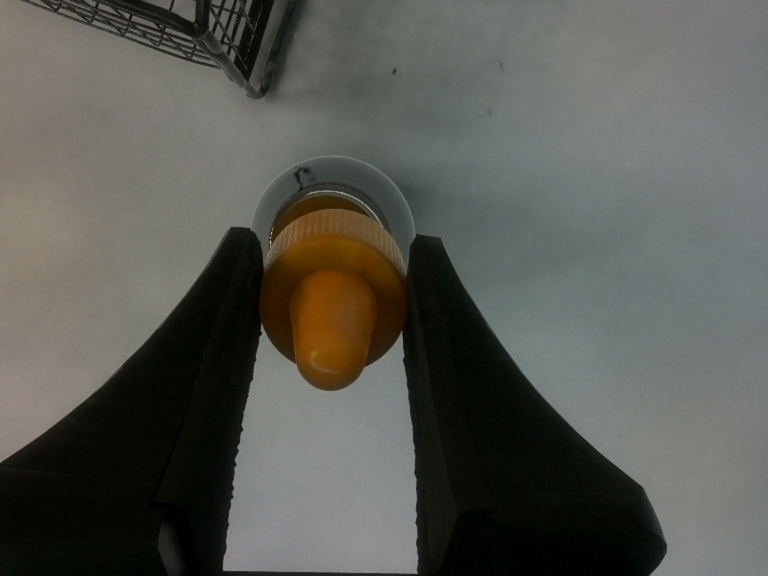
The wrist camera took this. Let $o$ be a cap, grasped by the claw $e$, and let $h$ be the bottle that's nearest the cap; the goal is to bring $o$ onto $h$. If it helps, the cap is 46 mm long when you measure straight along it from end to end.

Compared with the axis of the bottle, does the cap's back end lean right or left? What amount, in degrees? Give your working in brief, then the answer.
Leading end at (335, 276)
30 mm back along its center line: (332, 329)
If it were straight, that would be at (332, 291)
The difference has a component of 0.4 px left
At about 5.53 px/mm, that's 0.4 / 5.53 = 0.1 mm
Its back end leans asin(0.1 / 30) = 0° that way
Final answer: 0 deg
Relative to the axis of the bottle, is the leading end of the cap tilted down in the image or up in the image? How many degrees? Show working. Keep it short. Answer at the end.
Leading end at (335, 276)
30 mm back along its center line: (332, 329)
If it were straight, that would be at (332, 291)
The difference has a component of 39.0 px down in the image
At about 5.46 px/mm, that's 39.0 / 5.46 = 7.1 mm
Its back end leans asin(7.1 / 30) = 14° that way, so its leading end points up in the image
Final answer: Up, 14 deg
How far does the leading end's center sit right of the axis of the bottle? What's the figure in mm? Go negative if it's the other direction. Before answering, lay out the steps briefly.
Leading end at (335, 276), bottle at (327, 249)
Gap along the axis ≈ 6.0 mm
Pushed straight on, it lands at (335, 273)
Its miss has a component of 8.5 px right
Scale that way ≈ 4.28 px/mm
Offset = 8.5 / 4.28 = 2.0 mm
Final answer: 2.0
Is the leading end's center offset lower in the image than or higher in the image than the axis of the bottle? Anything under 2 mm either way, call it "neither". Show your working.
Leading end at (335, 276), bottle at (327, 249)
Gap along the axis ≈ 6.0 mm
Pushed straight on, it lands at (335, 273)
Its miss has a component of 24.4 px down in the image
Scale that way ≈ 4.26 px/mm
Offset = 24.4 / 4.26 = 5.7 mm
Final answer: Lower
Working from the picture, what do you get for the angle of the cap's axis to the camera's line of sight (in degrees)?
19 deg
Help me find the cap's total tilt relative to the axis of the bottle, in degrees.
14 deg
